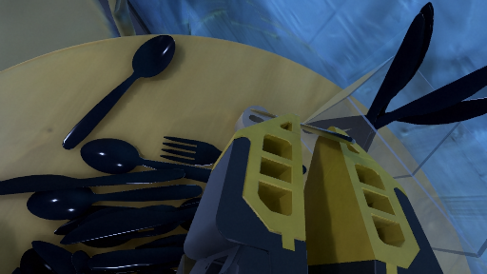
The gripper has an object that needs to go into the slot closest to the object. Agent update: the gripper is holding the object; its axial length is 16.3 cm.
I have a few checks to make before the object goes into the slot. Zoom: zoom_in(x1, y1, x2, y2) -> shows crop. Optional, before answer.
zoom_in(200, 60, 300, 160)
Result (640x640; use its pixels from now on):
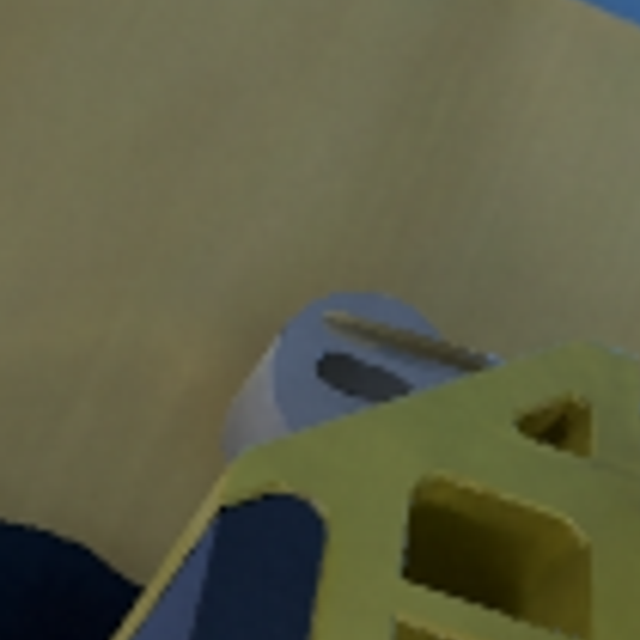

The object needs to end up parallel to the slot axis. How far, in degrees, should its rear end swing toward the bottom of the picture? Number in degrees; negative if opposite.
-22

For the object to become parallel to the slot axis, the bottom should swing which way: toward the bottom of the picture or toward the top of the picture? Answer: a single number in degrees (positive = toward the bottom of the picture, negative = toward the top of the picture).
22

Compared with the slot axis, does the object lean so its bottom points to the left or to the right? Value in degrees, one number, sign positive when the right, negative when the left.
2

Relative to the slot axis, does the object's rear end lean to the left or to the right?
Left
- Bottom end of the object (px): (351, 331)
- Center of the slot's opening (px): (366, 382)
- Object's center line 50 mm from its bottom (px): (449, 362)
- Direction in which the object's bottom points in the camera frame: [-0.17, -0.15, 0.98]
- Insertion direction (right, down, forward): [-0.22, 0.23, 0.95]
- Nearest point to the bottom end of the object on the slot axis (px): (403, 341)
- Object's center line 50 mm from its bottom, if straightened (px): (472, 184)
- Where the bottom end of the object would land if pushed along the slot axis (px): (317, 373)
